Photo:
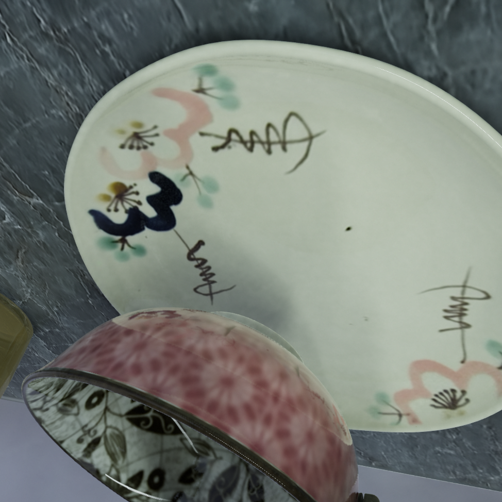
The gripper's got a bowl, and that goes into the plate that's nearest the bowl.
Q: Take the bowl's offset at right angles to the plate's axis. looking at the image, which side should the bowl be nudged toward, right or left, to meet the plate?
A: right

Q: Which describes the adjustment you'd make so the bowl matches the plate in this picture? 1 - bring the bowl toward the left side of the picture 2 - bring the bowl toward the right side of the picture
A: 2

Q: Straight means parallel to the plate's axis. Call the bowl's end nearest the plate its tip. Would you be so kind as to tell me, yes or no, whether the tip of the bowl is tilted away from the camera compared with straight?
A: No

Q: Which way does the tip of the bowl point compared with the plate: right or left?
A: Right

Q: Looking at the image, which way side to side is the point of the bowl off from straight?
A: Right

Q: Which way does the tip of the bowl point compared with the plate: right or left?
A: Right

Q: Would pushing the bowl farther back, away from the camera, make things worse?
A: Yes
